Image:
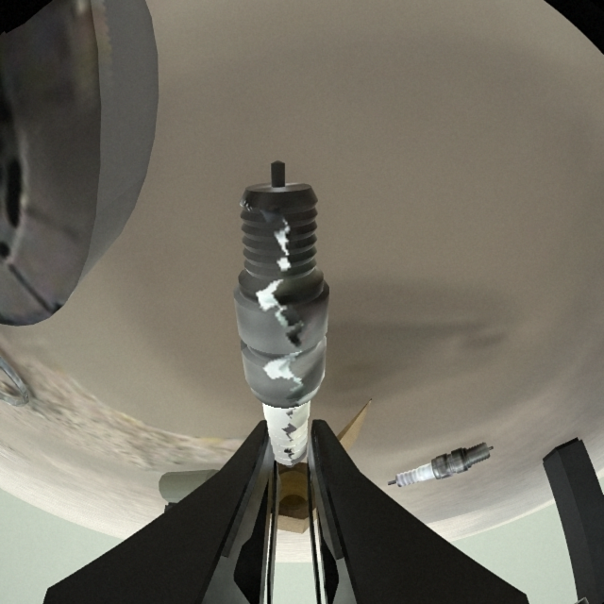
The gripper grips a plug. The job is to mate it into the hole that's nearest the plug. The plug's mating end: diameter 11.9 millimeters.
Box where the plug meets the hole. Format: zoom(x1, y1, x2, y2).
zoom(230, 340, 430, 540)
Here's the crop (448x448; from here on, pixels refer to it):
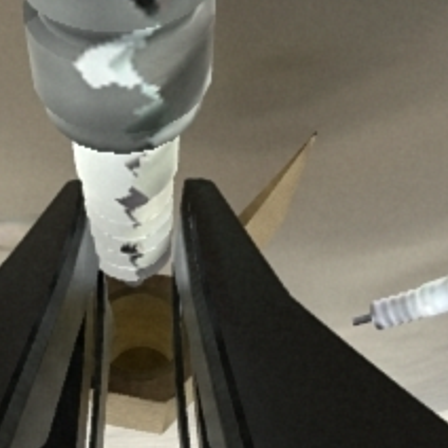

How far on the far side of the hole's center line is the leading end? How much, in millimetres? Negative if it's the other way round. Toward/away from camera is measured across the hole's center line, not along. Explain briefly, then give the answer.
Leading end at [133, 277], hole at [139, 332]
Gap along the axis ≈ 14.9 mm
Pushed straight in, it lands at [135, 306]
Its miss has a component of 26.1 px to the far side
Scale that way ≈ 5.56 px/mm
Offset = 26.1 / 5.56 = 4.7 mm
So: 4.7

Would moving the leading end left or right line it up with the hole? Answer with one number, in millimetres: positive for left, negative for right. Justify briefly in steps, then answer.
Leading end at [133, 277], hole at [139, 332]
Gap along the axis ≈ 14.9 mm
Pushed straight in, it lands at [135, 306]
Its miss has a component of 2.6 px left
Scale that way ≈ 6.13 px/mm
Offset = 2.6 / 6.13 = 0.4 mm
So: -0.4

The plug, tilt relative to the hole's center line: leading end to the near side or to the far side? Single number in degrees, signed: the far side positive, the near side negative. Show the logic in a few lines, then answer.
If it were straight, the plug would be seen about 20° from end-on
It's seen about 29° from end-on
Its back end leans 29 - 20 = 9° to the far side, so its leading end points to the near side
So: -9

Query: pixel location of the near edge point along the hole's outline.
[141, 372]

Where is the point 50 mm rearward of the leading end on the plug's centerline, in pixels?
[119, 18]

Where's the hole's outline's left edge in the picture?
[95, 334]

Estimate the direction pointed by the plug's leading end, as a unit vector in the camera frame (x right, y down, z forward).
[0.00, 0.86, 0.51]

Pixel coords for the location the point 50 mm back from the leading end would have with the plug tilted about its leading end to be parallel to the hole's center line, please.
[123, 83]
